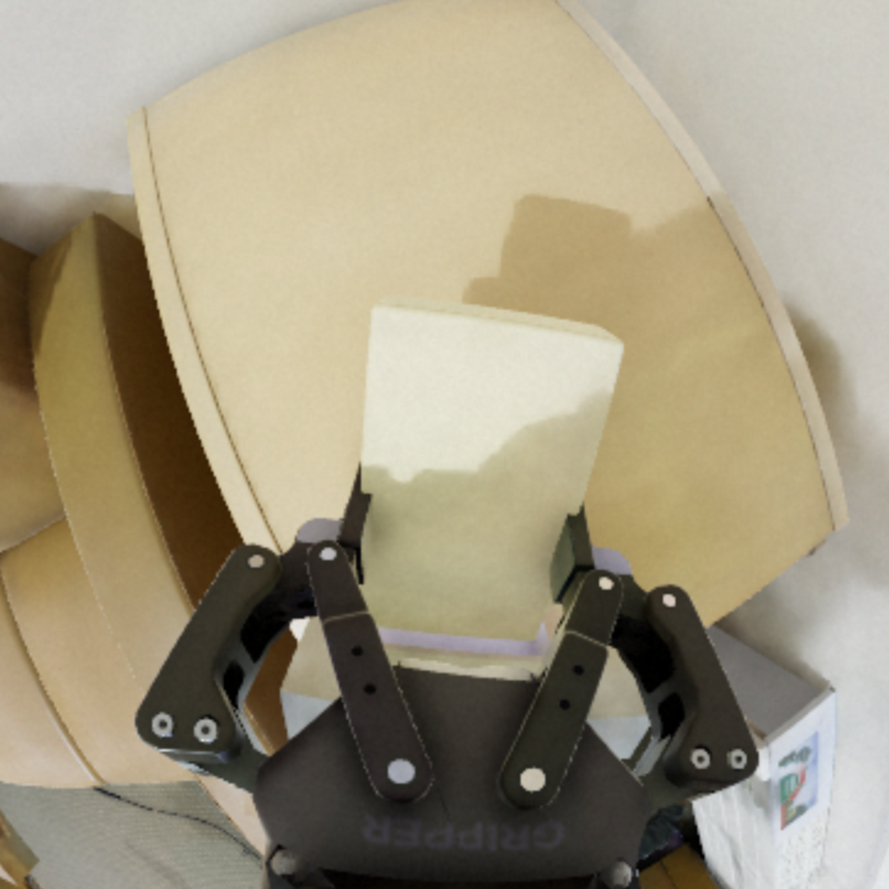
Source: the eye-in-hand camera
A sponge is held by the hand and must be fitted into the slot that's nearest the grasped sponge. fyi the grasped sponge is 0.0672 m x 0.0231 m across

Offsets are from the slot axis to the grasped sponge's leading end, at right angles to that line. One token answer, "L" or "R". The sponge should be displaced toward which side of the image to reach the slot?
R

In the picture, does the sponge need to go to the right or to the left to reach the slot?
It needs to go to the right.

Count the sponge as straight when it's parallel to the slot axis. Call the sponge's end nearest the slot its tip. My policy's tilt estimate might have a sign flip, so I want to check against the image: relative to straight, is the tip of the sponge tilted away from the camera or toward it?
The tip is tilted away from the camera.
